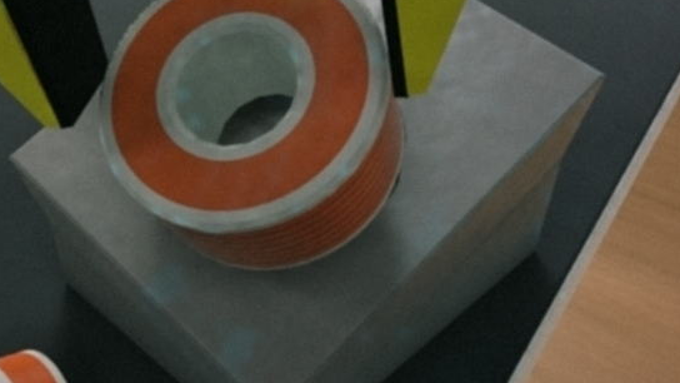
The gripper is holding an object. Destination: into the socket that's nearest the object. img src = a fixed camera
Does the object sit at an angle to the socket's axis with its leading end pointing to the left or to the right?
Right

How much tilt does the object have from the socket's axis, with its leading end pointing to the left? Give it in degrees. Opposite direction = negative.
-12

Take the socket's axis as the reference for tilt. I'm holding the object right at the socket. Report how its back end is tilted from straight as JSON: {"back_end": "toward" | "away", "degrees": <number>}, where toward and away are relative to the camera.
{"back_end": "toward", "degrees": 6}

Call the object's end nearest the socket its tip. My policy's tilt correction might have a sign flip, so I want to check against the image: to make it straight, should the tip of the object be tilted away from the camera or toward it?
The tip should be tilted toward the camera.

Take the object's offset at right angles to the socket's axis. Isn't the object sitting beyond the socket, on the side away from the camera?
No
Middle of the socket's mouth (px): (273, 137)
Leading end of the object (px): (271, 145)
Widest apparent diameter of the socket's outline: 260 px
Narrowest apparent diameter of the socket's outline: 221 px
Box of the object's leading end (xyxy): [152, 33, 404, 271]
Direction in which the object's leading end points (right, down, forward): [0.35, 0.36, 0.87]
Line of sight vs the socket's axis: 31 deg
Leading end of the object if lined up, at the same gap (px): (270, 111)
